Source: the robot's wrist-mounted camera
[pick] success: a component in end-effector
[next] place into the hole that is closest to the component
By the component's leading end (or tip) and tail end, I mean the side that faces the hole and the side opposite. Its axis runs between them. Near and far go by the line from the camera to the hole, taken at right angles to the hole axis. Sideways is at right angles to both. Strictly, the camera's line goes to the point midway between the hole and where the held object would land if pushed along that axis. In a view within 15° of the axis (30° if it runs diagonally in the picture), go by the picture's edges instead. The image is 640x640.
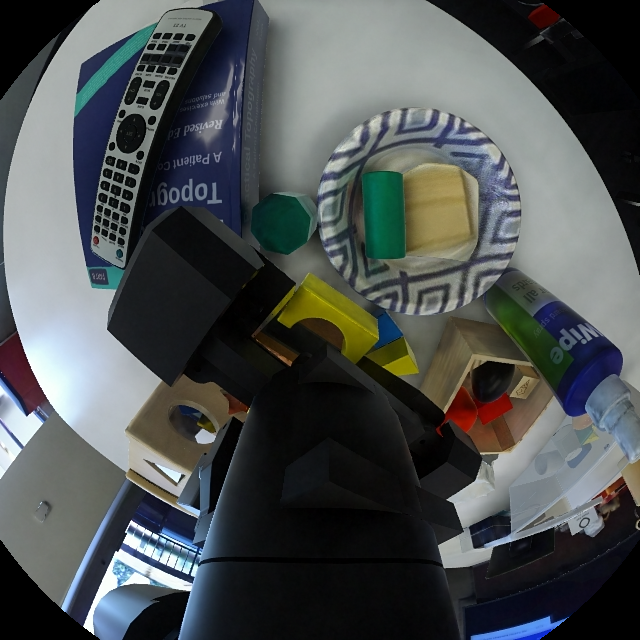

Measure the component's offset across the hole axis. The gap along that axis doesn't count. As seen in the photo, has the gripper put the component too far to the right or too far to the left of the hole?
It has put it too far to the right.
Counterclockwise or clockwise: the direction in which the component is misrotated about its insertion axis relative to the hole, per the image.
clockwise
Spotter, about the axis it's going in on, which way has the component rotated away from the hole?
Clockwise
